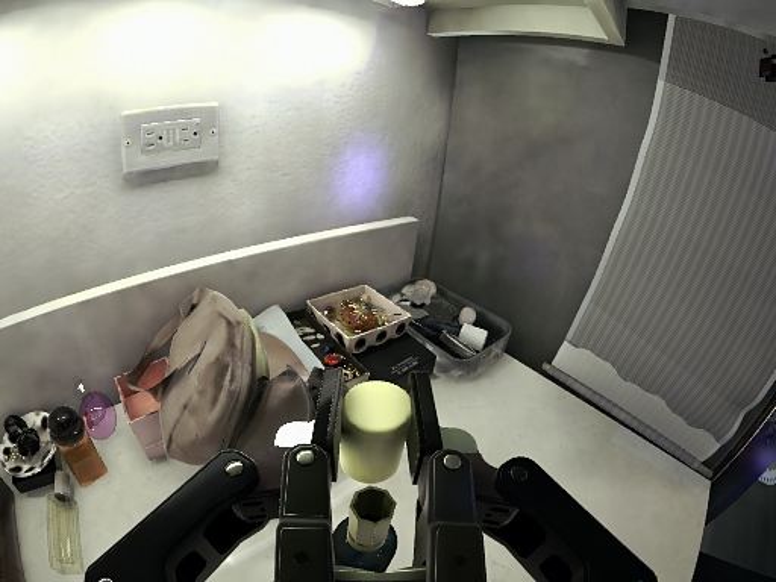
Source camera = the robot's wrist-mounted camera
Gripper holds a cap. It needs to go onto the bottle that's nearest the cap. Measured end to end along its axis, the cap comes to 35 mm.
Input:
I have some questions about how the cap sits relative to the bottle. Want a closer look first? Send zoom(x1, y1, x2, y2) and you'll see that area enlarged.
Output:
zoom(300, 380, 480, 560)
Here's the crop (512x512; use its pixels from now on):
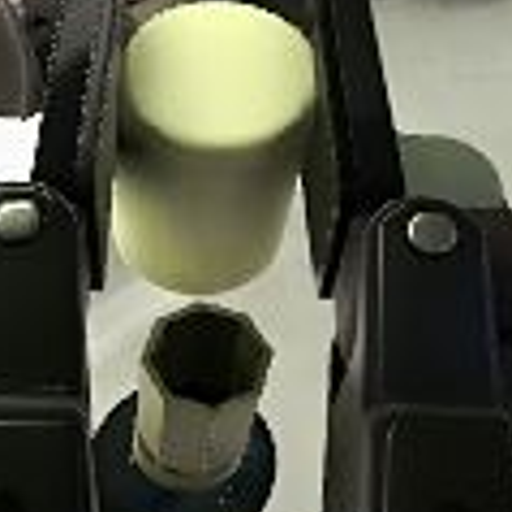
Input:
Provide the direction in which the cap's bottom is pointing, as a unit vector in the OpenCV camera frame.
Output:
[-0.09, 0.88, 0.47]
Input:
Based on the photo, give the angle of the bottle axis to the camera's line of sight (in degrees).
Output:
25.6°
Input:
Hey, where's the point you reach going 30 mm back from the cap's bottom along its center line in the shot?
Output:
(211, 94)
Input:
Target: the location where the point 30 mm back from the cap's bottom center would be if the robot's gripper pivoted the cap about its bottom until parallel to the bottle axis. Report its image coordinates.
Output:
(214, 97)
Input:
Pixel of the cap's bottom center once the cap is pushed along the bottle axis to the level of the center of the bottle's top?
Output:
(189, 297)
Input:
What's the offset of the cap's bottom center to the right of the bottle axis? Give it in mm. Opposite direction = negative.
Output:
-4
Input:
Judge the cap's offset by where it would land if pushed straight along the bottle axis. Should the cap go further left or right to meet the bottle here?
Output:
right
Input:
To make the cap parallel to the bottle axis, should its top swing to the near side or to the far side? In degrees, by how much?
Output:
near side, 0.6°
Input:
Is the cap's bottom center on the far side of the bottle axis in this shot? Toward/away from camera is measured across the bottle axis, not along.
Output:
yes
